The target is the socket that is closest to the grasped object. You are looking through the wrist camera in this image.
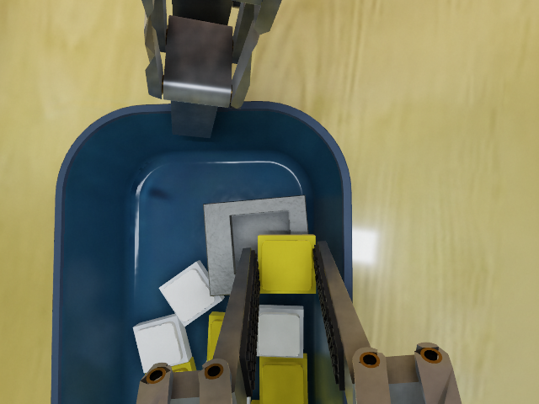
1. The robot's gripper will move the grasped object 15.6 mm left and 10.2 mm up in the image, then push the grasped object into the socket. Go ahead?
No. Turn the grasped object 5° counterclockwise, as seen from its tail end. Then make that move, and slide it straight in.
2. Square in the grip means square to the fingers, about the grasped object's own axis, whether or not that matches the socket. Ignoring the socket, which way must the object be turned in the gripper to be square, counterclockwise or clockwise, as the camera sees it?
It must be turned counterclockwise in the gripper.
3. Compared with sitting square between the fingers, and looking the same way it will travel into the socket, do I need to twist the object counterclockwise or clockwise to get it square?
counterclockwise
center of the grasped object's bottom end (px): (286, 262)
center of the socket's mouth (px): (261, 242)
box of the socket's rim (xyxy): [229, 209, 293, 274]
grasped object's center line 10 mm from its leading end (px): (286, 264)
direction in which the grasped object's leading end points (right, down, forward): [0.05, 0.04, 1.00]
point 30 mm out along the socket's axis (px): (256, 246)
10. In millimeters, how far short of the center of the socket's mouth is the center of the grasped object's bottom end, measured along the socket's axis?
Hard to tell when looking along the axis: probably 0 to 22 mm. A side view would settle it.
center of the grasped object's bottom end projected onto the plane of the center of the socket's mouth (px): (286, 259)
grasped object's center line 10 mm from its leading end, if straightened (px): (286, 264)
